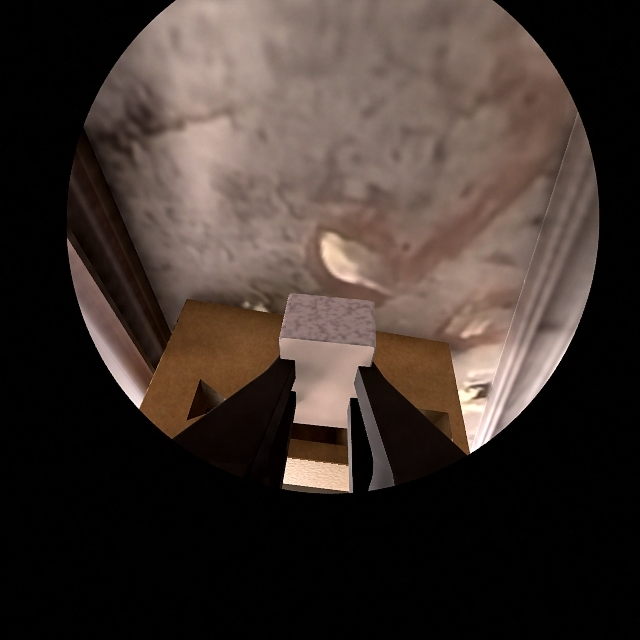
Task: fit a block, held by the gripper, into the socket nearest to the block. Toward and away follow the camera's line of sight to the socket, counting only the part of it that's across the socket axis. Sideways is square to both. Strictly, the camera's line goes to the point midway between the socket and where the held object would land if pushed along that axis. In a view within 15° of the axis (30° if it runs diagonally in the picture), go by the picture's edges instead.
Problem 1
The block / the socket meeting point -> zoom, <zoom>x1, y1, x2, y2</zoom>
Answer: <zoom>230, 290, 420, 480</zoom>
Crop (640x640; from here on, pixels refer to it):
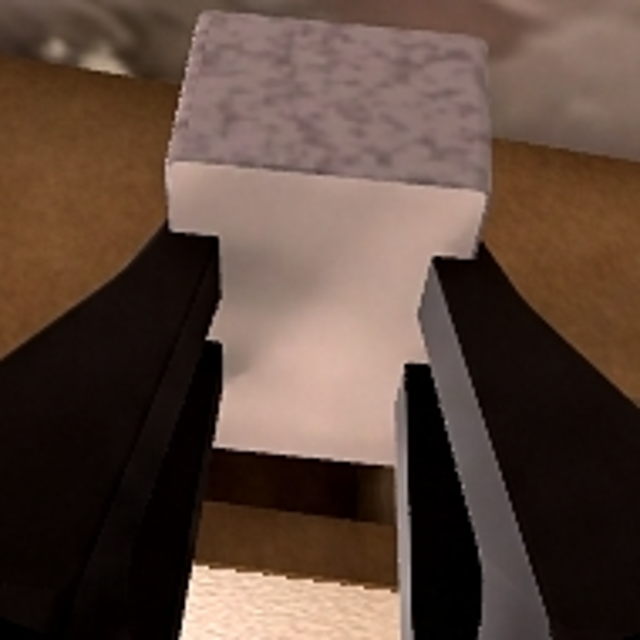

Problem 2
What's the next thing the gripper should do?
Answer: Tilt the block's rear end 9 deg right and 2 deg closer to the camera, pivoting on its leading end. Then slide it straight in.
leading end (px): (306, 387)
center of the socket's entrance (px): (290, 425)
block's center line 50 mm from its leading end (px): (331, 146)
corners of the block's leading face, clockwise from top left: (206, 312), (419, 334), (416, 470), (183, 445)
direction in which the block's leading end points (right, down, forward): [-0.05, 0.68, 0.73]
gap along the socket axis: 13.2 mm
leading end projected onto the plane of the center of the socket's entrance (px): (290, 424)
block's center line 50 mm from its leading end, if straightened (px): (394, 185)
